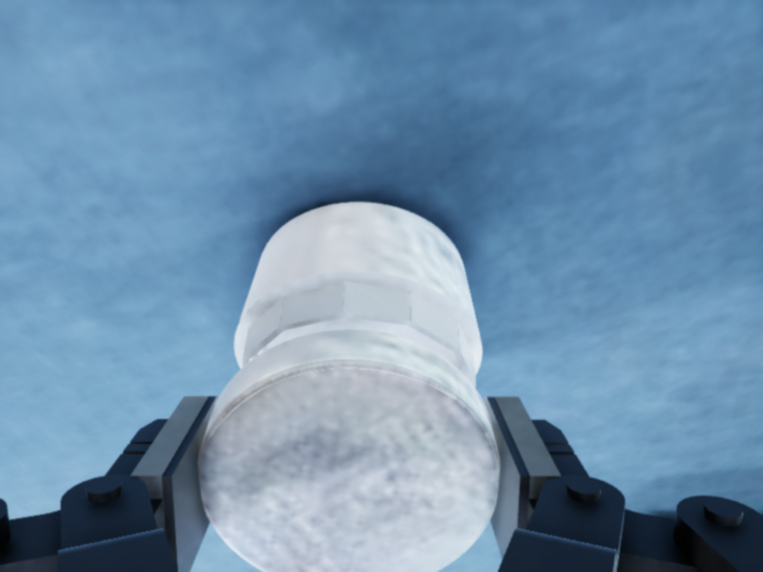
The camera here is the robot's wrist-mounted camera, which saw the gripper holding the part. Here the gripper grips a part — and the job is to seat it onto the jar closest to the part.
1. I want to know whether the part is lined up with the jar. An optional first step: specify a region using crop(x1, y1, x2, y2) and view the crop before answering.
crop(160, 162, 570, 572)
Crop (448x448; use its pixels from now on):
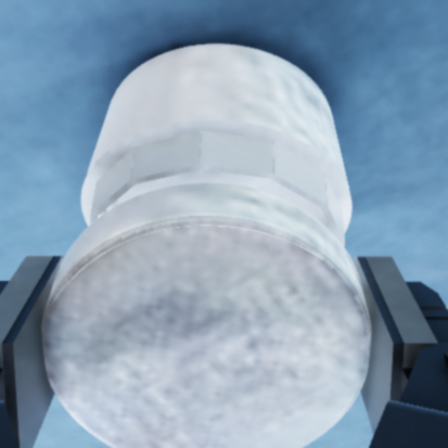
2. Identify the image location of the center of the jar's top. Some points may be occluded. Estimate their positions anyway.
(215, 248)
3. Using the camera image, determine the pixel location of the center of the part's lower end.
(208, 313)
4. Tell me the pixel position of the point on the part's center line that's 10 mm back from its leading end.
(207, 351)
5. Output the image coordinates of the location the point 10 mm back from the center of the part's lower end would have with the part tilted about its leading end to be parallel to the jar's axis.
(206, 364)
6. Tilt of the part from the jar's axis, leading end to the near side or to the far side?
Far side
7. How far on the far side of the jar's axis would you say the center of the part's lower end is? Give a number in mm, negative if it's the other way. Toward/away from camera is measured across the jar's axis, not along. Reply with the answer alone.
-0.1
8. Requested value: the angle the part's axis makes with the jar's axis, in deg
20 degrees
